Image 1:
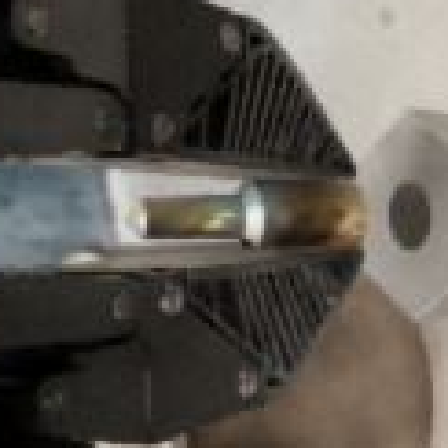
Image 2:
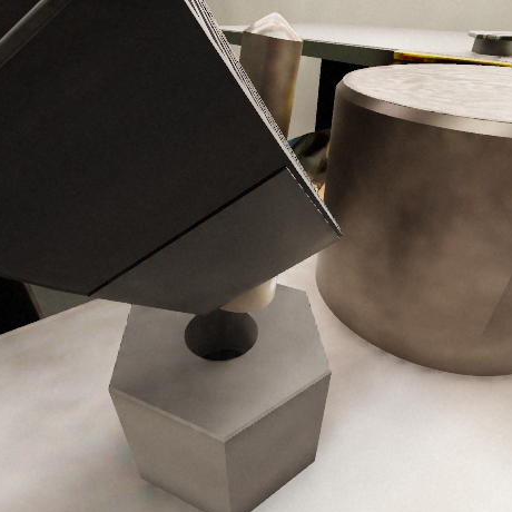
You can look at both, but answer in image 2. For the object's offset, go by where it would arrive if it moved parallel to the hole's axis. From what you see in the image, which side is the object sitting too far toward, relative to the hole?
The right

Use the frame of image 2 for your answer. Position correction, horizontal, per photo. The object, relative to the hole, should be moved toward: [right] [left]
Left

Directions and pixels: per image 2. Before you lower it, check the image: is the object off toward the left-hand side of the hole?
No

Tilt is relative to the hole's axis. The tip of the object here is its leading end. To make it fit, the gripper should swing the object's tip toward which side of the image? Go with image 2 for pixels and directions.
Right

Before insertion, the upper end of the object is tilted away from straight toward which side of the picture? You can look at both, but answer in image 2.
Right

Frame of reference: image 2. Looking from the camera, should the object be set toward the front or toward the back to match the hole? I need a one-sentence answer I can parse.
It should be set toward the back.

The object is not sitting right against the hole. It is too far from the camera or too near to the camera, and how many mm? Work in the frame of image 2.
Too near to the camera, by 1 mm.
